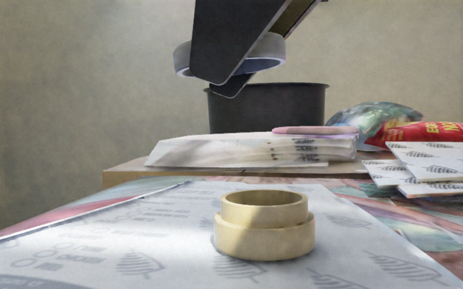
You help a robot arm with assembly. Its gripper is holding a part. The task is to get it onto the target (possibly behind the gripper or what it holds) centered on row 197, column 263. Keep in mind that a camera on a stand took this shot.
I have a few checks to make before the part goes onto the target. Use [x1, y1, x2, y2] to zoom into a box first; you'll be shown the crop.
[120, 30, 360, 270]
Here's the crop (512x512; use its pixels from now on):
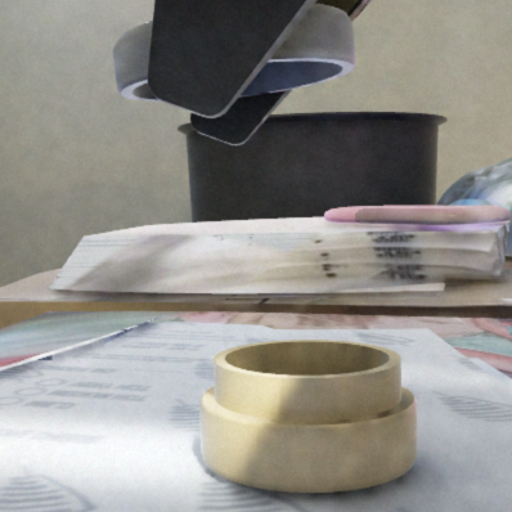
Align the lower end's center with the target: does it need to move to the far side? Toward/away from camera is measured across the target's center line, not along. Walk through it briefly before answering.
Lower end at (237, 82), target at (306, 356)
Gap along the axis ≈ 48.0 mm
Pushed straight on, it lands at (243, 369)
Its miss has a component of 12.2 px to the near side
Scale that way ≈ 1.22 px/mm
Offset = 12.2 / 1.22 = 10.0 mm
So: yes
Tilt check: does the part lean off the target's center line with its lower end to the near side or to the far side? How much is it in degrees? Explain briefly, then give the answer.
If it were straight, the part would be seen about 98° from end-on
It's seen about 98° from end-on
Its top leans 98 - 98 = 0°
So: 0°
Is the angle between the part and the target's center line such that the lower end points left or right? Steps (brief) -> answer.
Lower end at (237, 82)
10 mm back along its center line: (230, 21)
If it were straight, that would be at (236, 21)
The difference has a component of 5.5 px left
At about 6.07 px/mm, that's 5.5 / 6.07 = 0.9 mm
Its top leans asin(0.9 / 10) = 5° that way, so its lower end points right
So: right
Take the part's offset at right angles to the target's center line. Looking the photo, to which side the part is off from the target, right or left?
Left
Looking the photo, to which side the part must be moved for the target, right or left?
Right
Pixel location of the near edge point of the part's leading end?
(231, 63)
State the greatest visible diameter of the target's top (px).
188
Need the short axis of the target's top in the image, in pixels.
39
